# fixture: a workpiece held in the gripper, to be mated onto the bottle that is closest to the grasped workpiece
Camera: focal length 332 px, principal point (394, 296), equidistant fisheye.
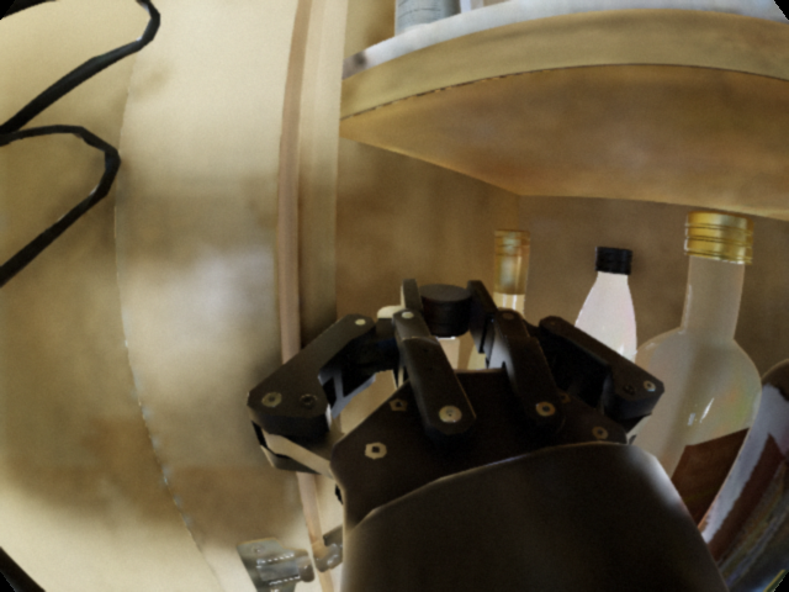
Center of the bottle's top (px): (435, 339)
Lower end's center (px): (440, 326)
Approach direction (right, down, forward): [-0.02, 0.98, 0.19]
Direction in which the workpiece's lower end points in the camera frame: [-0.02, 0.95, 0.32]
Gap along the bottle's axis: 6.7 mm
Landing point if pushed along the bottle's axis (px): (440, 338)
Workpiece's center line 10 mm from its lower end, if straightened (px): (441, 307)
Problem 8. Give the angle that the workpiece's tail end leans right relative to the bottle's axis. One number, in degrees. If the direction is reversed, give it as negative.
+1
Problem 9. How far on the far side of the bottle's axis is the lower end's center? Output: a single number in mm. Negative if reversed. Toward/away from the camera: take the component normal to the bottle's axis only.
+2.4
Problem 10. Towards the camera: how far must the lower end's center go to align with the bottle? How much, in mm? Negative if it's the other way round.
+2.4
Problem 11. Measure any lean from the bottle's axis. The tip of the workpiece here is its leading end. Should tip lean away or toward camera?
toward
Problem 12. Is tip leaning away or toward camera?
away
